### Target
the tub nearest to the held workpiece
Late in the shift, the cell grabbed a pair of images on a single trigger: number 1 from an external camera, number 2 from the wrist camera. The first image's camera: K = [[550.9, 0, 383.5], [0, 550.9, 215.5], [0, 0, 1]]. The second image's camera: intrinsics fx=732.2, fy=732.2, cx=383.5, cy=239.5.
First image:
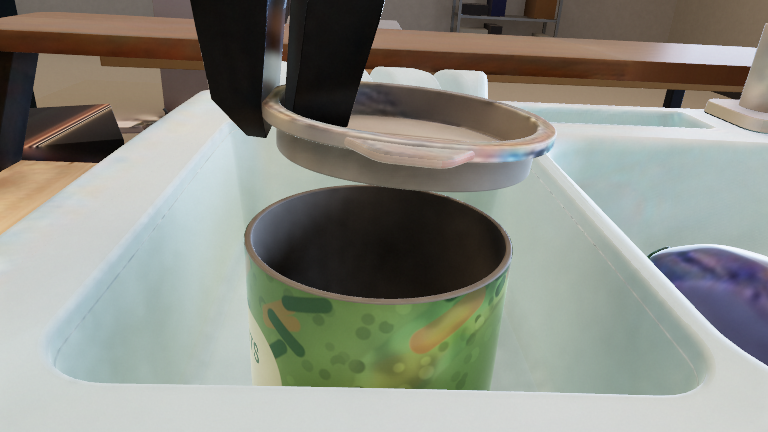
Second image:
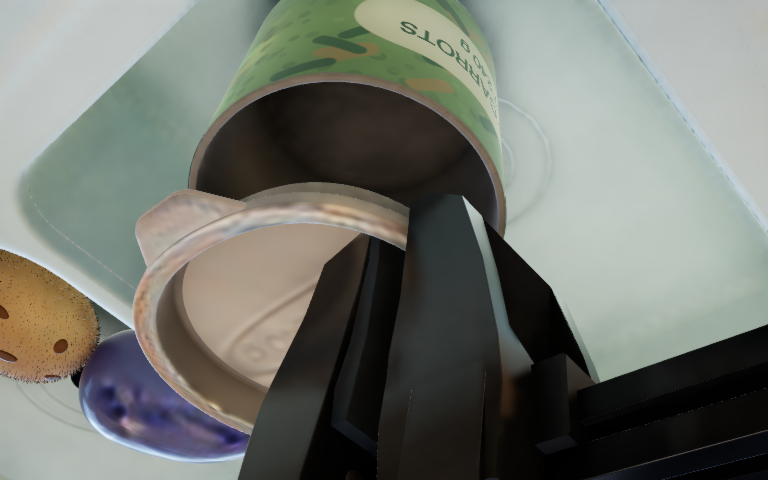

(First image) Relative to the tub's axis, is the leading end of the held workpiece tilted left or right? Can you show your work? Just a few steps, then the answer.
Leading end at (403, 150)
10 mm back along its center line: (409, 107)
If it were straight, that would be at (406, 107)
The difference has a component of 2.6 px right
At about 4.53 px/mm, that's 2.6 / 4.53 = 0.6 mm
Its back end leans asin(0.6 / 10) = 3° that way, so its leading end points left
Answer: left

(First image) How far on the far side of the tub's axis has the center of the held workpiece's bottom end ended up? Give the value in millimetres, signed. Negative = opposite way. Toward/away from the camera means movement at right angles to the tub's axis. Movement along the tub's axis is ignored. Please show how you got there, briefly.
The first image: leading end at (403, 150), tub at (379, 230)
The second image: leading end at (325, 306), tub at (345, 220)
Let g be the gap along the axis, d the offset away from the first image's camera, and s the offset to the right in the first image
s ≈ 4.5 mm
In the first image it looks 18.5 mm out along the axis: 0.9 g + 0.43 d - 0.01 s = 18.5
In the second image it looks -0.5 mm across the axis (right is positive): 0.75 d - 0.66 s = -0.5
Solving: g = 19.0 mm, d = 3.3 mm
Answer: 3.3

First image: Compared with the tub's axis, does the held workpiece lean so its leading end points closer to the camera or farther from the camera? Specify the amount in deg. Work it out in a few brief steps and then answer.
Leading end at (403, 150)
10 mm back along its center line: (409, 107)
If it were straight, that would be at (406, 107)
The difference has a component of 0.3 px farther from the camera
At about 1.02 px/mm, that's 0.3 / 1.02 = 0.3 mm
Its back end leans asin(0.3 / 10) = 2° that way, so its leading end points closer to the camera
Answer: 2° closer

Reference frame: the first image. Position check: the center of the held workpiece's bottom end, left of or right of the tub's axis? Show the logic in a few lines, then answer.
Leading end at (403, 150), tub at (379, 230)
Gap along the axis ≈ 19.0 mm
Pushed straight in, it lands at (398, 225)
Its miss has a component of 18.9 px right
Scale that way ≈ 4.18 px/mm
Offset = 18.9 / 4.18 = 4.5 mm
Answer: right
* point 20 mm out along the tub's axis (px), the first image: (383, 149)
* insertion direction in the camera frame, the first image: [-0.05, 0.91, 0.41]
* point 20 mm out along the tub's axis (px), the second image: (331, 288)
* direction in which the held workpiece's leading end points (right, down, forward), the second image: [0.11, -0.66, 0.74]
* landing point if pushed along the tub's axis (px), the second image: (338, 241)
